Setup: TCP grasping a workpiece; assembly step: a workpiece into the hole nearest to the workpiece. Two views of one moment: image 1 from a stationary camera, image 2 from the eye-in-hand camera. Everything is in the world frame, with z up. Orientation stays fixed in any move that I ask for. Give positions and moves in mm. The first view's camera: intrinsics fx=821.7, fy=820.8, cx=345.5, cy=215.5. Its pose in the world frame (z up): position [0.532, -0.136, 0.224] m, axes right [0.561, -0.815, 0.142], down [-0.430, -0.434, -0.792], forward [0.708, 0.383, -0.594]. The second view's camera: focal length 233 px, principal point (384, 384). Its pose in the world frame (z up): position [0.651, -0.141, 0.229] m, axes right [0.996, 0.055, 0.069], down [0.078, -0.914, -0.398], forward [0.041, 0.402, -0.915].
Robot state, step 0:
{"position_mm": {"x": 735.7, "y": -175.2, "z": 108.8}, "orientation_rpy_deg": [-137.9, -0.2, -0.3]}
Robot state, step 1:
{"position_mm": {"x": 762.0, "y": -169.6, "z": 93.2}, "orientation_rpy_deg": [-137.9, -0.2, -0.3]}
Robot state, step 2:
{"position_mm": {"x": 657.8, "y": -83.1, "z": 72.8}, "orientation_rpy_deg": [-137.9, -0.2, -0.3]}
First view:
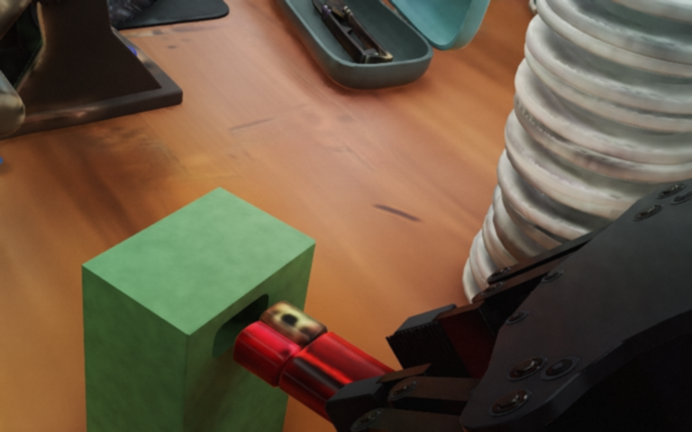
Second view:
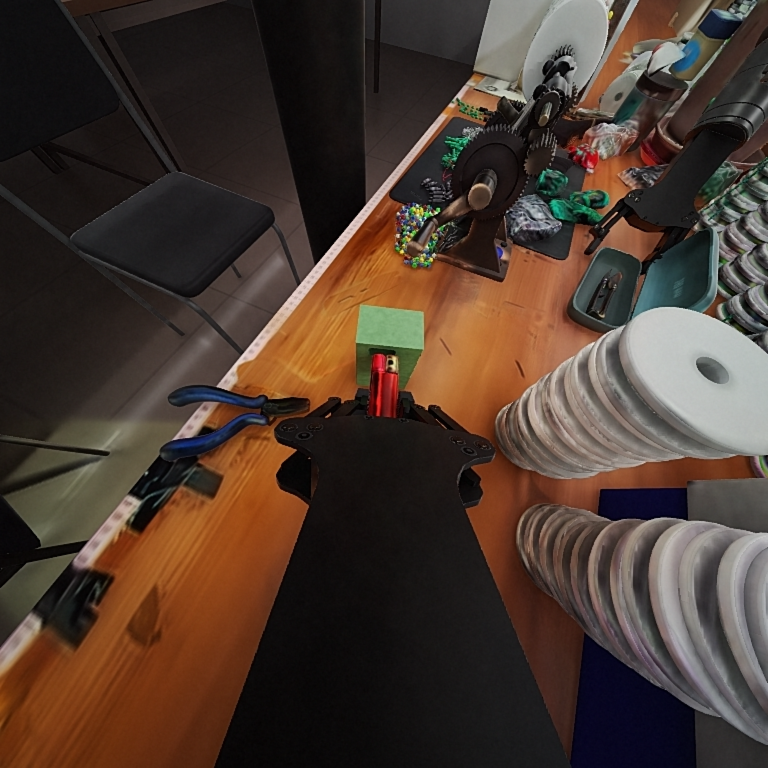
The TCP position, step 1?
{"x": 762.0, "y": -169.6, "z": 93.2}
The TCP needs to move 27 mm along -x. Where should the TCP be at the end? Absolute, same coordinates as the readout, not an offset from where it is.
{"x": 630.8, "y": -83.1, "z": 72.8}
